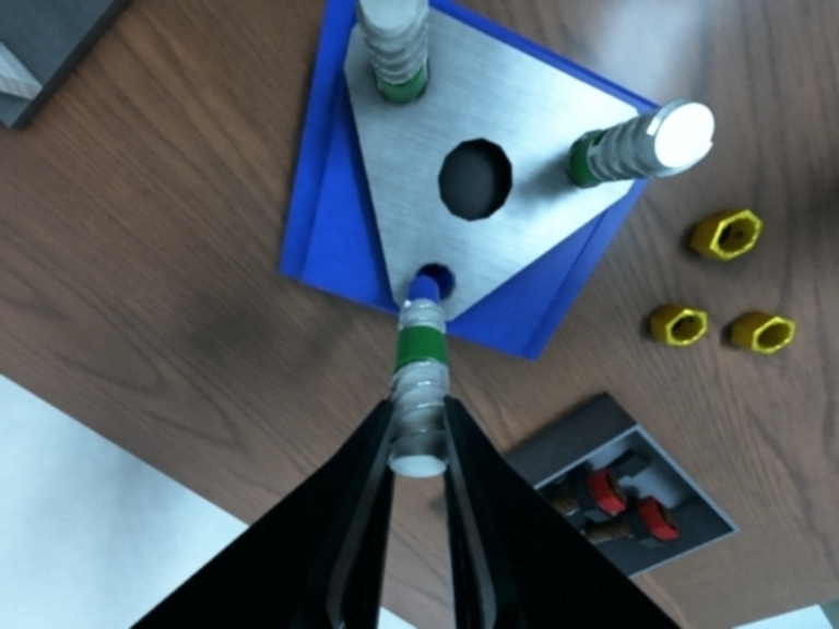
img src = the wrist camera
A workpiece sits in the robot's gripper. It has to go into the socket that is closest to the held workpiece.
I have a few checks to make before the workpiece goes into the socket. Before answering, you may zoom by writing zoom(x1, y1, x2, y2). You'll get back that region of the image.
zoom(350, 230, 510, 390)
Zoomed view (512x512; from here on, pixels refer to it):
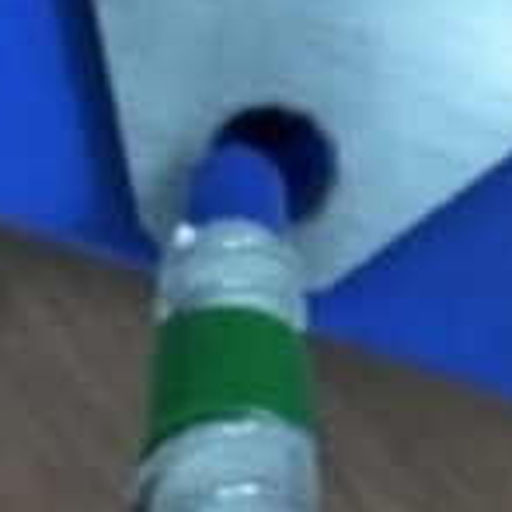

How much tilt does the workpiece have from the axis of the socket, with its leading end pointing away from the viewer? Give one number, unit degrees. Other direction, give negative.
-19.3

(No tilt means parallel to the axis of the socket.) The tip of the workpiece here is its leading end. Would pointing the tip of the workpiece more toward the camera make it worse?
Yes

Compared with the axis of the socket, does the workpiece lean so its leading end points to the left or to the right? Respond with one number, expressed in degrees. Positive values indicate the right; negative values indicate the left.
1.9

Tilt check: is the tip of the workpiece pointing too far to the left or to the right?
right

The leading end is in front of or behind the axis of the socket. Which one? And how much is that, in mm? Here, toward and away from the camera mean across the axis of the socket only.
In front, 0.6 mm

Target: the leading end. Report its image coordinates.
(234, 179)

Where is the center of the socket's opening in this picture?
(269, 171)

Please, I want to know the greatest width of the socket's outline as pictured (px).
135 px

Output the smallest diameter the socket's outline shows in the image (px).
129 px

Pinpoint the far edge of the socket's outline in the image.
(272, 234)

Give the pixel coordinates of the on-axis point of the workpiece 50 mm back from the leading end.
(227, 430)

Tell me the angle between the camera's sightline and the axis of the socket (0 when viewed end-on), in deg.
15.8°

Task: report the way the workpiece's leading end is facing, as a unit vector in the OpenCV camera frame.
[0.03, -0.66, 0.75]

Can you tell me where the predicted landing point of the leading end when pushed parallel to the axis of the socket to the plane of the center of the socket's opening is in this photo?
(234, 169)

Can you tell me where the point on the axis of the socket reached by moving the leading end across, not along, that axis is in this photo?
(270, 180)

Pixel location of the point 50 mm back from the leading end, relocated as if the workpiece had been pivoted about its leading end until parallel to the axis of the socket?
(232, 311)
